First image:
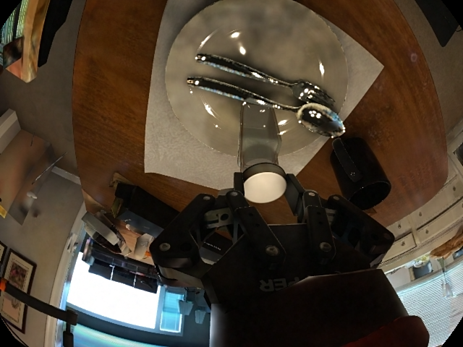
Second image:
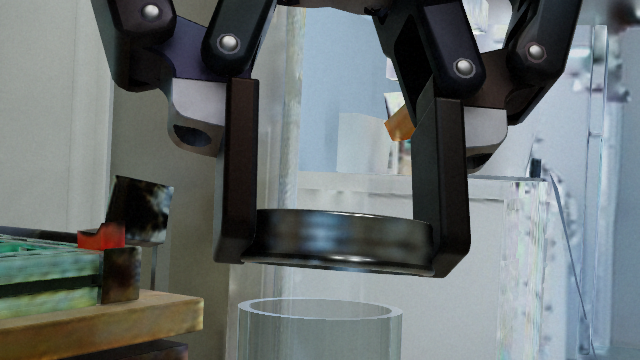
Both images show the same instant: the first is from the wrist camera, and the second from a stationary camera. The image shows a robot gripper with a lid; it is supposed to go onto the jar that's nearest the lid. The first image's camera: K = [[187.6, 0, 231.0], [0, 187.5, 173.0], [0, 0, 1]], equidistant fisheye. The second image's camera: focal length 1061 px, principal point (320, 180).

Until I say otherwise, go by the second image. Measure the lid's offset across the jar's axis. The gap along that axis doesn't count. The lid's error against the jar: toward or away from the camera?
Toward
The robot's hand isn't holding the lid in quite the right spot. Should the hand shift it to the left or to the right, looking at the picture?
It should shift it to the left.
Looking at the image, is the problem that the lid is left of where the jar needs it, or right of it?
It's right of it.
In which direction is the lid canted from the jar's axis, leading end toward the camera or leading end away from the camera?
Toward
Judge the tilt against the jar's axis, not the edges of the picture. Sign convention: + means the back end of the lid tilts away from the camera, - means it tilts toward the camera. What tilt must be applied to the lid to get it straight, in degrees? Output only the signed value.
-7
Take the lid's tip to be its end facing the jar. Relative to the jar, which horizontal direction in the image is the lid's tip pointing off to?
Left
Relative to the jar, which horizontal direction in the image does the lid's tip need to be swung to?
Right
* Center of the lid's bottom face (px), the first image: (262, 180)
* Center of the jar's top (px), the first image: (259, 170)
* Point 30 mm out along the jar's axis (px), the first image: (261, 196)
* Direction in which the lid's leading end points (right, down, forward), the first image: [-0.01, -0.68, 0.73]
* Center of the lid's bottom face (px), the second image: (336, 268)
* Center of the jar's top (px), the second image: (320, 307)
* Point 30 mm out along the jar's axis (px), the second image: (324, 174)
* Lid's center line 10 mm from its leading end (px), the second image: (340, 224)
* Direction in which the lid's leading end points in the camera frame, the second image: [-0.08, 0.99, -0.11]
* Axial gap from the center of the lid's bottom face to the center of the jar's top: 9 mm
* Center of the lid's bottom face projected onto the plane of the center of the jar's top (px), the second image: (335, 309)
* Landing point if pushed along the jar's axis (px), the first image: (262, 172)
